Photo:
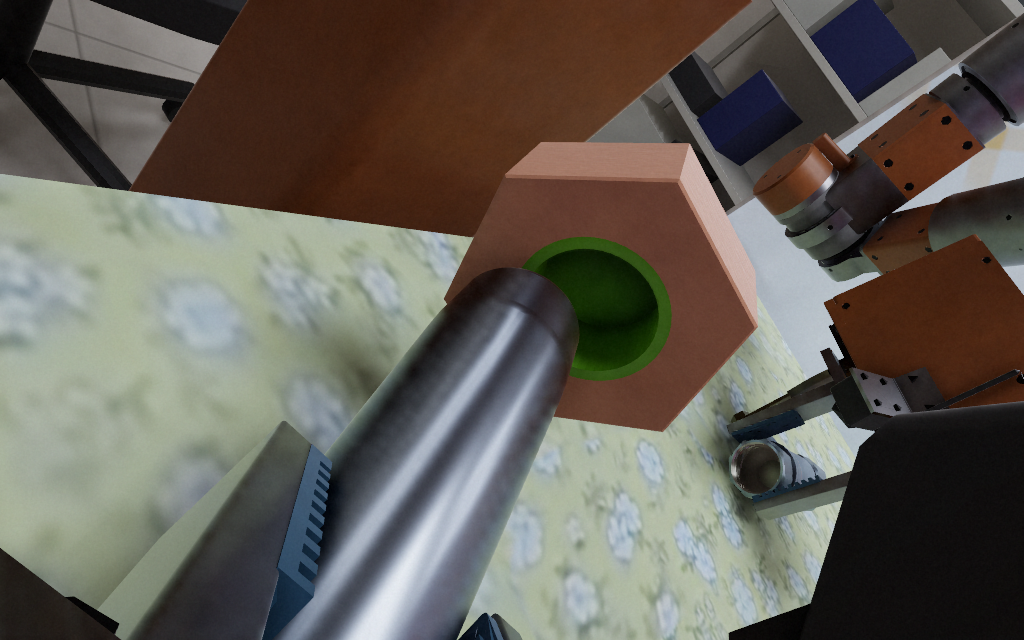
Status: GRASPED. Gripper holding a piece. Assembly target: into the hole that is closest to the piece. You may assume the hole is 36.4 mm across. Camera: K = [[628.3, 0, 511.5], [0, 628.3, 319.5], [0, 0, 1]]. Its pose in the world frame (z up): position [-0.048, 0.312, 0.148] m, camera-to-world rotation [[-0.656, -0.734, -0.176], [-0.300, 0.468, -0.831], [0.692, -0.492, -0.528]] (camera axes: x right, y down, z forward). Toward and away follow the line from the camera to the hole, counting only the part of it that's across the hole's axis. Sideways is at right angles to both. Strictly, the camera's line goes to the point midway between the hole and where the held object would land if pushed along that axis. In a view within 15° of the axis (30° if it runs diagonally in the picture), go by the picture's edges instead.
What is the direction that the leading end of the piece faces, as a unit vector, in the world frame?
[0.04, -1.00, 0.09]
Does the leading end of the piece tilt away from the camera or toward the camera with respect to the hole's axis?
Toward
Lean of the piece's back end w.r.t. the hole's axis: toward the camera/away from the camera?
Away
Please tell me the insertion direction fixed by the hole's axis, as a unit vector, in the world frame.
[0.00, -1.00, 0.00]
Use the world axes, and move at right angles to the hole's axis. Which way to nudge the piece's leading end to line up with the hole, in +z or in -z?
+z
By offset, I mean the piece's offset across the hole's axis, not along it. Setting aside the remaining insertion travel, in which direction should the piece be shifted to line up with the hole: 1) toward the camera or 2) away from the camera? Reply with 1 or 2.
2
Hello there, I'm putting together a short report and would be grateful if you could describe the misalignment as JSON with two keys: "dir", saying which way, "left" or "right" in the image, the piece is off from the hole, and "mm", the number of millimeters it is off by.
{"dir": "left", "mm": 14.4}
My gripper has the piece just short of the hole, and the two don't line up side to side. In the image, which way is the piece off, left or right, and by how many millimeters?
Left, 14.4 mm
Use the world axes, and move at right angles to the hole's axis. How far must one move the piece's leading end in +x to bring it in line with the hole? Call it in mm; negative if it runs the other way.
-13.8
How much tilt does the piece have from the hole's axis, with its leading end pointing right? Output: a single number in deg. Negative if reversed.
0
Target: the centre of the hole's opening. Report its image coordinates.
(588, 312)
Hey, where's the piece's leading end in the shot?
(520, 319)
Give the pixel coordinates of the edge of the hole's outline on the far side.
(561, 362)
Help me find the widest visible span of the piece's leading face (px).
123 px
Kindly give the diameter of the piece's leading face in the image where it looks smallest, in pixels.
96 px
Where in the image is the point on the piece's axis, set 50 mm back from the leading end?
(428, 471)
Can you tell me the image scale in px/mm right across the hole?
3.8
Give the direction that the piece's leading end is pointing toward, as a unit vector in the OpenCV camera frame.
[0.34, -0.54, 0.77]
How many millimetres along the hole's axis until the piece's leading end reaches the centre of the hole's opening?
20.6 mm
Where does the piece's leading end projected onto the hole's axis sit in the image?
(571, 352)
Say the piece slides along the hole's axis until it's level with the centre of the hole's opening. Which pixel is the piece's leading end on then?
(543, 282)
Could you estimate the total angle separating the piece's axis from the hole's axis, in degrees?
6°
